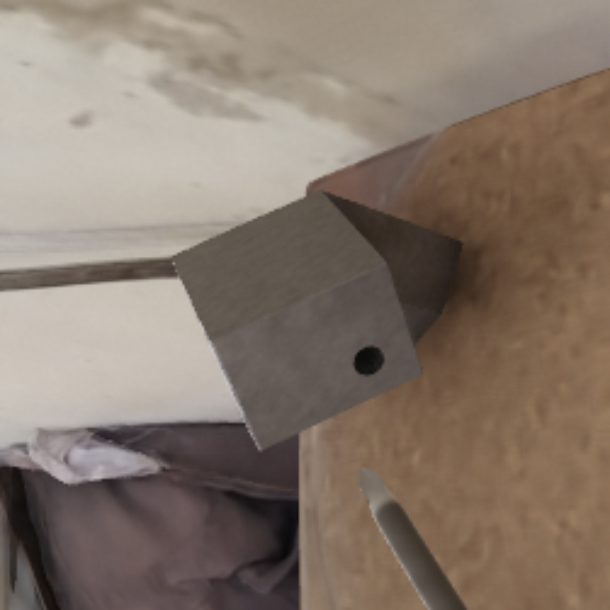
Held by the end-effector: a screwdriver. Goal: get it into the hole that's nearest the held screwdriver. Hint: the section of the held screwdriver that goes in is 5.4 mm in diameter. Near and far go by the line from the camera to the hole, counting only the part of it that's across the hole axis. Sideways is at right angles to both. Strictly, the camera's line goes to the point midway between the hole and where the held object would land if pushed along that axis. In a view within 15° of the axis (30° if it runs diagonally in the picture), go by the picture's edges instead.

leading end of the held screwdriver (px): [362, 470]
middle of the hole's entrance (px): [369, 360]
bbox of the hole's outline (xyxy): [353, 346, 384, 375]
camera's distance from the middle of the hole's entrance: 22.7 cm
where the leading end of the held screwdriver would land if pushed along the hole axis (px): [319, 401]
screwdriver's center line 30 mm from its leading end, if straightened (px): [422, 565]
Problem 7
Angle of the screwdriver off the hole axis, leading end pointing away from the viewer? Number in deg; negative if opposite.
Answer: -3
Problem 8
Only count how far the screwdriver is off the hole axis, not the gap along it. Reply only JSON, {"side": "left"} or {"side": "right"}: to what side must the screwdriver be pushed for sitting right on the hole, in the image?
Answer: {"side": "right"}
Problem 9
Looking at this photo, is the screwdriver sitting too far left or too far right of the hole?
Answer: It's sitting too far left.
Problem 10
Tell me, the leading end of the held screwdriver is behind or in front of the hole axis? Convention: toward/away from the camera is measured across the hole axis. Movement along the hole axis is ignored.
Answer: behind
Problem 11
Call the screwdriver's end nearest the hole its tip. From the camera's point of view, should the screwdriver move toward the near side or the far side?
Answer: Toward the near side.
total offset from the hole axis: 12.6 mm
